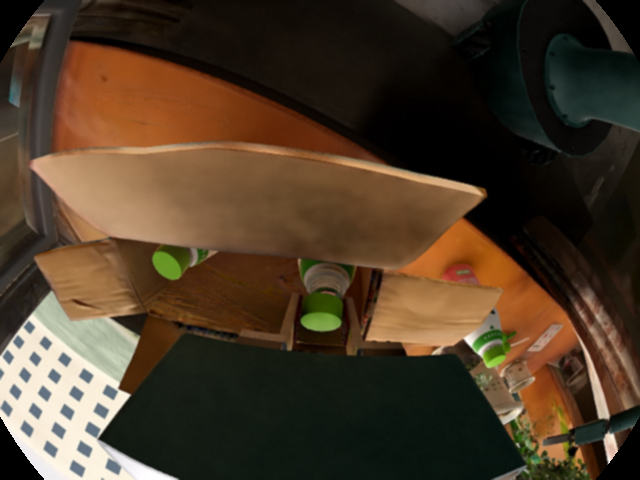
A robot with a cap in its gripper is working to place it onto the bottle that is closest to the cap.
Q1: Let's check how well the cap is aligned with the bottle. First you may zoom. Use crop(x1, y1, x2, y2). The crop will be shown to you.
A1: crop(280, 250, 380, 350)
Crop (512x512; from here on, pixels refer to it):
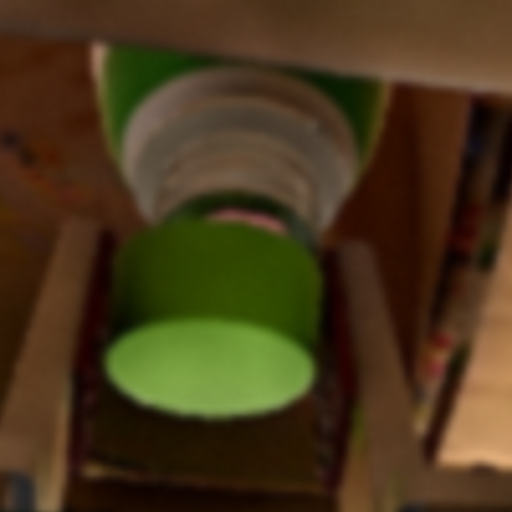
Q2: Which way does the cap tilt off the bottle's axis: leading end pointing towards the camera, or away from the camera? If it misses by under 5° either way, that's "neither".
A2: Towards
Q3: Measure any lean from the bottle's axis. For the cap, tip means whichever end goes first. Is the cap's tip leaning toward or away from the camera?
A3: It's leaning toward the camera.
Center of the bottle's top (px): (234, 251)
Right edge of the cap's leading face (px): (320, 282)
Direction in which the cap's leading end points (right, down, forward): [0.05, -0.68, 0.73]
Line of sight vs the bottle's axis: 45°
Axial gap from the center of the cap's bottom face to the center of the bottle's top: 5.5 mm
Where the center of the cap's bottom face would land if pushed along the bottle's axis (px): (216, 251)
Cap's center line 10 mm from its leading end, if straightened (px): (211, 326)
